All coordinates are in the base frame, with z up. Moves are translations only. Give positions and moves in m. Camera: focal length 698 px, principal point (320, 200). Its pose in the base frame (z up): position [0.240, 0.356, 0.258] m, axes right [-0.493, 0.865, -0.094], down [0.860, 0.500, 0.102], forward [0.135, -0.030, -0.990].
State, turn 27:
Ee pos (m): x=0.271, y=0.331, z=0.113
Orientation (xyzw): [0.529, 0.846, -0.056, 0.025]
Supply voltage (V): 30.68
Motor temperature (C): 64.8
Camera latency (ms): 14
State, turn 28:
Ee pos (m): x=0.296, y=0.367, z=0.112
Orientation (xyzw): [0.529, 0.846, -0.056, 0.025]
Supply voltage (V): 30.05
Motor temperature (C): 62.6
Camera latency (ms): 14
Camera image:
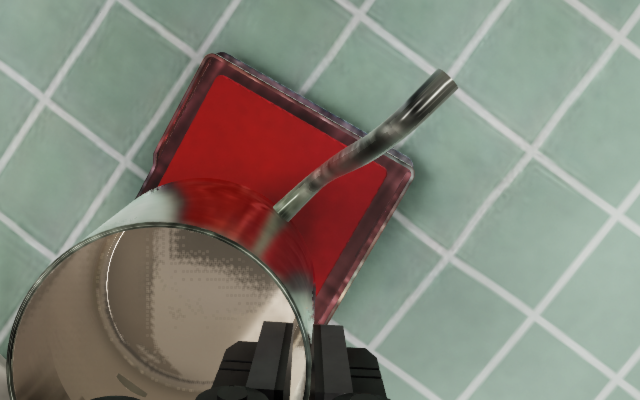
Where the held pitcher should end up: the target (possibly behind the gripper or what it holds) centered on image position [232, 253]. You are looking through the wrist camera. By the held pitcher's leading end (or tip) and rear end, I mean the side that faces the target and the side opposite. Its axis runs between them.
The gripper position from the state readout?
x=0.296, y=0.367, z=0.112
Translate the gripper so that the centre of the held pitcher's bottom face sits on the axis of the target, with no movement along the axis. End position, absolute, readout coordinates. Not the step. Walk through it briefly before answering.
Now at x=0.296, y=0.367, z=0.112
Move by x=-0.006, y=-0.001, z=0.000
x: 0.296 - 0.006 = 0.290
y: 0.367 - 0.001 = 0.366
z: 0.112 + 0.000 = 0.112
Final answer: x=0.290, y=0.366, z=0.112
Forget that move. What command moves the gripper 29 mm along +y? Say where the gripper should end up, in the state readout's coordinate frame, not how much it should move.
x=0.296, y=0.396, z=0.112
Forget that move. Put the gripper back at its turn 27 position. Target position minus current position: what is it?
x=-0.025, y=-0.036, z=0.001
